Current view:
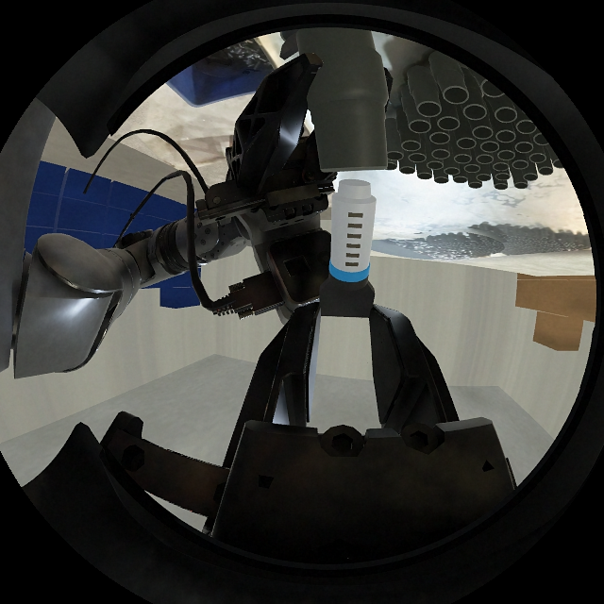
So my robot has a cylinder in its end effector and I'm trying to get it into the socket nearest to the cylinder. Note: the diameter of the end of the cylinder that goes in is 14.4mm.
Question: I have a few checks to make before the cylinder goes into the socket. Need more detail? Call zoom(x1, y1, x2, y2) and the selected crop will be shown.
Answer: zoom(250, 120, 470, 340)
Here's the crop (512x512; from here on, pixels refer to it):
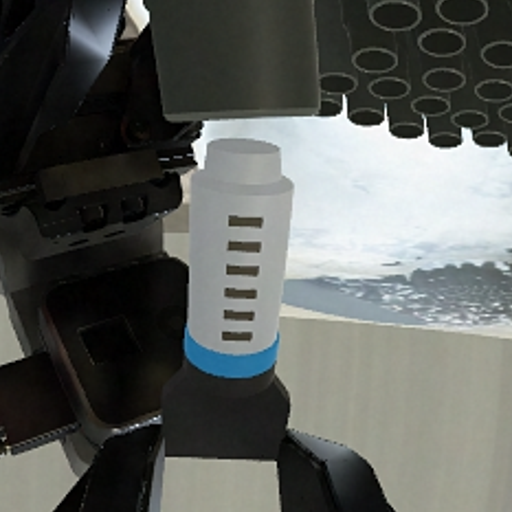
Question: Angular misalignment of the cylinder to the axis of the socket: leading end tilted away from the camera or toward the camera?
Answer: Toward
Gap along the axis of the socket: 4.2 mm
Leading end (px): (243, 145)
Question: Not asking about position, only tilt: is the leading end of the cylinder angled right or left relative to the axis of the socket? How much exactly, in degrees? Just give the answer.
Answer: Right, 7 degrees
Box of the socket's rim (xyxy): [174, 112, 311, 121]
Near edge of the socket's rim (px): (242, 118)
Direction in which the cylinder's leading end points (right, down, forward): [-0.05, -0.74, -0.67]
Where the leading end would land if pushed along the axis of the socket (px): (241, 115)
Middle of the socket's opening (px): (242, 115)
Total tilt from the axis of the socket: 10 degrees
